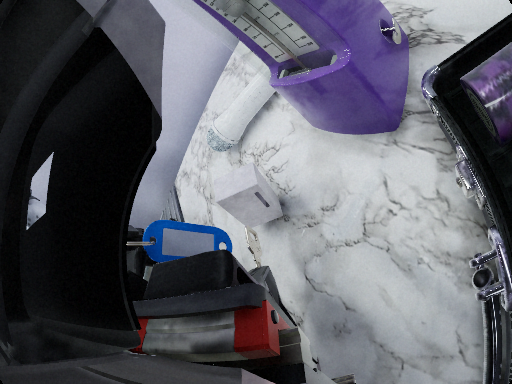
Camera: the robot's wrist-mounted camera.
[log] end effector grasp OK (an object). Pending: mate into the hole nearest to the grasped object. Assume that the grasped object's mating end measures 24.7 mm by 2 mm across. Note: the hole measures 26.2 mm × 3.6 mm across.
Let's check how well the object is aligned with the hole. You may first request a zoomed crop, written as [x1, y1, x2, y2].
[190, 160, 300, 270]
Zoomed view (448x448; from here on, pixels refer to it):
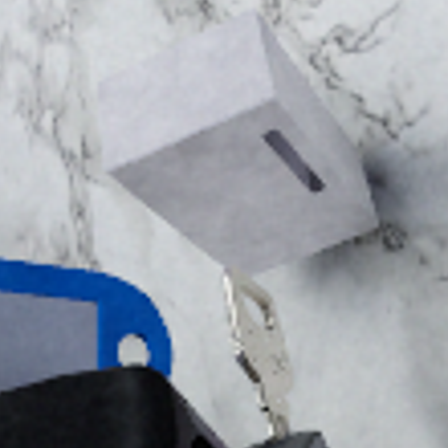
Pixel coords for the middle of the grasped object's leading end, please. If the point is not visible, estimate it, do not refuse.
(247, 280)
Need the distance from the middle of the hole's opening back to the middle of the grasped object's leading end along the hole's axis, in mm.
25
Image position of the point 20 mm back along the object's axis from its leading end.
(268, 380)
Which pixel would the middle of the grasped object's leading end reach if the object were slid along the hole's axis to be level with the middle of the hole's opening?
(226, 171)
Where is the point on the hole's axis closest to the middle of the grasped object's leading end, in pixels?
(321, 269)
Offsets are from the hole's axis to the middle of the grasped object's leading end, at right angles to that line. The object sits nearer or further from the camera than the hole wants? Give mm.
Nearer, 2 mm.
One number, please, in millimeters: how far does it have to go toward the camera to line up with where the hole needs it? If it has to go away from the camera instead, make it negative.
-2 mm
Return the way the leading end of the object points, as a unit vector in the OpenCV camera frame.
[-0.20, -0.82, 0.53]
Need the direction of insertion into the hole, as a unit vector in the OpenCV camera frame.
[-0.18, -0.78, 0.59]
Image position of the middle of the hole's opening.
(295, 163)
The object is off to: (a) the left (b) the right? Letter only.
a
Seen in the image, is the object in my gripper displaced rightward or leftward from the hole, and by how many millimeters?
Leftward, 14 mm
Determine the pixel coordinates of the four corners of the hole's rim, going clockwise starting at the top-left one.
(260, 135), (276, 128), (327, 187), (312, 194)
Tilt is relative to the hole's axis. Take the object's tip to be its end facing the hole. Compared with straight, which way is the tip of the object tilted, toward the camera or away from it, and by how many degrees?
Toward the camera, 4°
